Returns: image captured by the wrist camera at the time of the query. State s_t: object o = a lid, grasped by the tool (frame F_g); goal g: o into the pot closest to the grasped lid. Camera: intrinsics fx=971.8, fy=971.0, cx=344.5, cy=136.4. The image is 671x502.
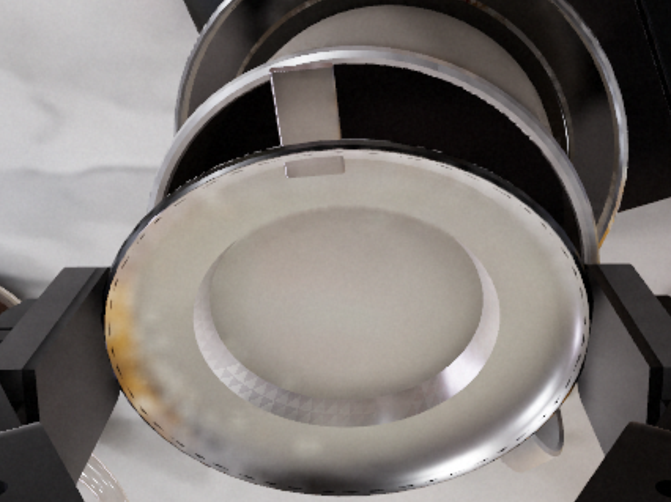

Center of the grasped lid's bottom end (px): (346, 299)
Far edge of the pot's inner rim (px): (318, 436)
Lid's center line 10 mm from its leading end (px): (345, 347)
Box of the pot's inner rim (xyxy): [158, 65, 583, 445]
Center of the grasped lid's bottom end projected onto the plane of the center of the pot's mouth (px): (353, 273)
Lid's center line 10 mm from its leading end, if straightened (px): (336, 334)
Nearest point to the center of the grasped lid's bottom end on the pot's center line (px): (357, 295)
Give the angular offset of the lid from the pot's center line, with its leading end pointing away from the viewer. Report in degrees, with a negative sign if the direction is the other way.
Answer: -10.8
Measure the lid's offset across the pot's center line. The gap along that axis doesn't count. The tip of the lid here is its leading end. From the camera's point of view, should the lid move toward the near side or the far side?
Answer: Toward the near side.
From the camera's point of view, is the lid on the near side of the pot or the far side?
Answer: The far side.
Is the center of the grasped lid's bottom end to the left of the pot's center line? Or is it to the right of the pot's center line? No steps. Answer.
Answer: Left
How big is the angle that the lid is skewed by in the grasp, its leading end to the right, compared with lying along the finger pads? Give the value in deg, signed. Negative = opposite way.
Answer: -0.4
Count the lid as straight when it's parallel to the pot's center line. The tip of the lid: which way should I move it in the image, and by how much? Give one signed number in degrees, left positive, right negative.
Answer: -10.4°
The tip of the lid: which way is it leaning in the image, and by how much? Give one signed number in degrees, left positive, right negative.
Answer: 10.4°
